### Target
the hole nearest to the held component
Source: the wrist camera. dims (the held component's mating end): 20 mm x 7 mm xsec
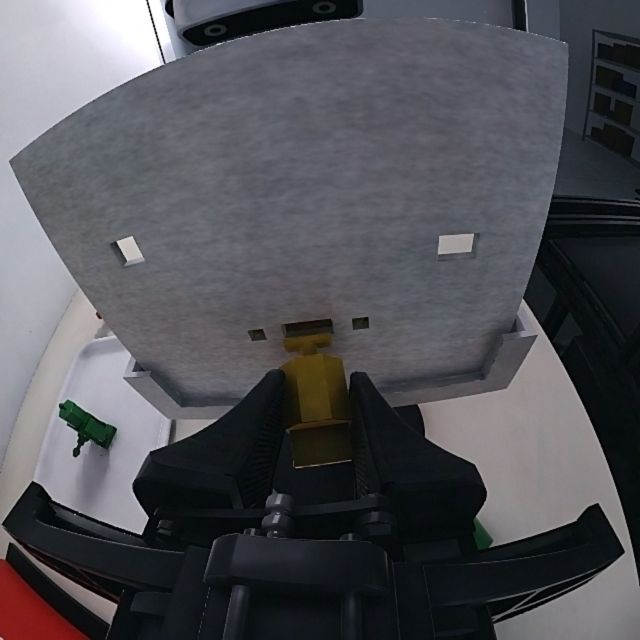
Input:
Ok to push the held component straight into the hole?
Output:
Not yet. Tilt the held component's rear end 8 degrees to the left and 13 degrees toward the viewer, pivoting on its leading end. Turn it 4 degrees anticlockwise, as seen from its rear end. Then guide it straight in.
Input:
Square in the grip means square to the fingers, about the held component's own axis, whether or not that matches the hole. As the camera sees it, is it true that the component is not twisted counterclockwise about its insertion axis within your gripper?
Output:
No
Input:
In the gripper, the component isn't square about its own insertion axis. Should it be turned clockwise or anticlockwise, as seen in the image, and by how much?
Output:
clockwise, 4°
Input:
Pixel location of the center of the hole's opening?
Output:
[307, 329]
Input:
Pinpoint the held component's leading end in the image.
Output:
[307, 337]
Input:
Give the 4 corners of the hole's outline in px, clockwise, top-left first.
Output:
[281, 325], [331, 319], [333, 333], [285, 338]
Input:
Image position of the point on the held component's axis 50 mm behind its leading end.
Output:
[323, 457]
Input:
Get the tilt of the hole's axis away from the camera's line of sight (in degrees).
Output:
47 degrees
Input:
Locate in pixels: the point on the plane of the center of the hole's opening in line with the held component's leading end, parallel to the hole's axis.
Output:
[307, 329]
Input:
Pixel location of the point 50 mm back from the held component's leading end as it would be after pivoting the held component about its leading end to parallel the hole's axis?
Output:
[305, 450]
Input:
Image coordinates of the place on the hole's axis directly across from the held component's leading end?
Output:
[307, 337]
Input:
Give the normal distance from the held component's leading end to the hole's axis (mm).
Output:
0 mm
